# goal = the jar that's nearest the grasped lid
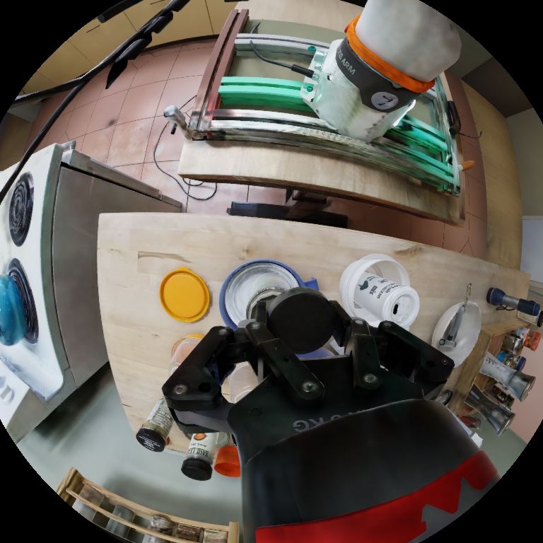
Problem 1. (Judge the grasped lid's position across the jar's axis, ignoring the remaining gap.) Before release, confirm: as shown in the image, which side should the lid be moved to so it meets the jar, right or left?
Left
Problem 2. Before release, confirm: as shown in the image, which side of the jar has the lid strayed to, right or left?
Right
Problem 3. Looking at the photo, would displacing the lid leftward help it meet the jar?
Yes
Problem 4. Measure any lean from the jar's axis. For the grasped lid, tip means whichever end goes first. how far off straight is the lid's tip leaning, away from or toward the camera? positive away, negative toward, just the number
-5.0°
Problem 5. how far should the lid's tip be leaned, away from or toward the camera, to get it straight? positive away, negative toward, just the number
+5.0°
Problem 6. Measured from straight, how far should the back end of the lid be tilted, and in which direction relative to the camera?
5.0°, toward the camera
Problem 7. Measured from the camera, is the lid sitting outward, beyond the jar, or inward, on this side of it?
Inward
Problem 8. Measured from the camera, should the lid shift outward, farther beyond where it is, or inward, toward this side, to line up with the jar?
Outward
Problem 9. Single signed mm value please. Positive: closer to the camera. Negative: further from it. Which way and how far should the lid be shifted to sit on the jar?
-2.0
